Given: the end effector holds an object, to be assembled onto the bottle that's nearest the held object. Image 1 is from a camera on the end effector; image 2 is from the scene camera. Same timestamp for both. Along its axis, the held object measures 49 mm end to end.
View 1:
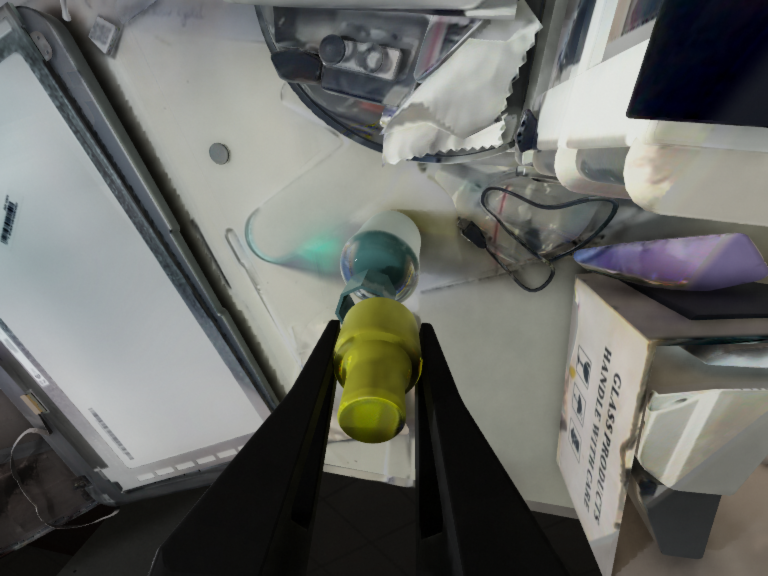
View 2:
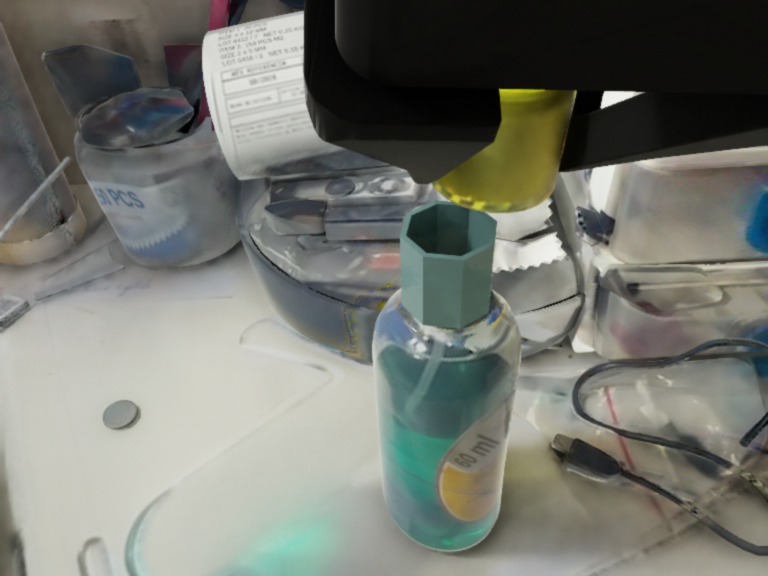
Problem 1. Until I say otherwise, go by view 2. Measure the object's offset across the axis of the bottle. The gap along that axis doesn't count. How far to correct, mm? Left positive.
8.5 mm

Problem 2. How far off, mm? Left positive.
-8.5 mm

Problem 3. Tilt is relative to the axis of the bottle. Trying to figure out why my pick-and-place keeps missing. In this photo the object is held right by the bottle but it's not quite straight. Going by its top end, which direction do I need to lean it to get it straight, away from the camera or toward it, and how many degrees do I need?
Toward the camera, 1.7°

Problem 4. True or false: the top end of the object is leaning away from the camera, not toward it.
True

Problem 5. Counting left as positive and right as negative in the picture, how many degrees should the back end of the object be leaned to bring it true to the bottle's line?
3.9°
